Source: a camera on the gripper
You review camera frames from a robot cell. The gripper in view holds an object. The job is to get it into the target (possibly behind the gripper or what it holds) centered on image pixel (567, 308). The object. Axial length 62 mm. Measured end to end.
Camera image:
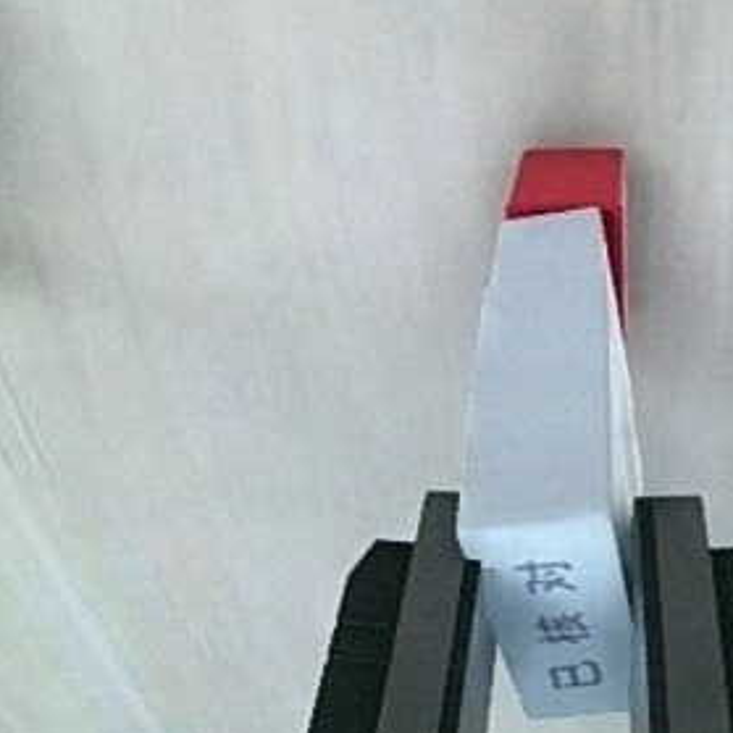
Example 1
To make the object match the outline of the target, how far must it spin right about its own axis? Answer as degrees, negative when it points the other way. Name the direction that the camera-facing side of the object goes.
8
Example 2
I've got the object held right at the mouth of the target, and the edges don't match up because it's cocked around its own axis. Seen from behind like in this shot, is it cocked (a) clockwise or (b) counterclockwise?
b
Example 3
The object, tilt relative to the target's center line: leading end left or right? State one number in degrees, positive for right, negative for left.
-4
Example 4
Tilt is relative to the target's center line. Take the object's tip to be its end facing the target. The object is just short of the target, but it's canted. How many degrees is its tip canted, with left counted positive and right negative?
+4°
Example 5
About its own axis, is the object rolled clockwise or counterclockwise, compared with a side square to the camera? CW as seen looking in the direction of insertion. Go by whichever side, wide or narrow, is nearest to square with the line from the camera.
counterclockwise
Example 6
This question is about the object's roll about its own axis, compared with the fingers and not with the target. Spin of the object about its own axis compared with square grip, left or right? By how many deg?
10° left
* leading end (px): (569, 311)
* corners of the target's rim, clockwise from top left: (511, 208), (616, 208), (618, 397), (525, 395)
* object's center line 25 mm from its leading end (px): (567, 412)
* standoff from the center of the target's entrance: 1 mm
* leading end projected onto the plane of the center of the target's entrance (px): (569, 308)
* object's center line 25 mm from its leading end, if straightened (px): (555, 412)
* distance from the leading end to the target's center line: 0 mm
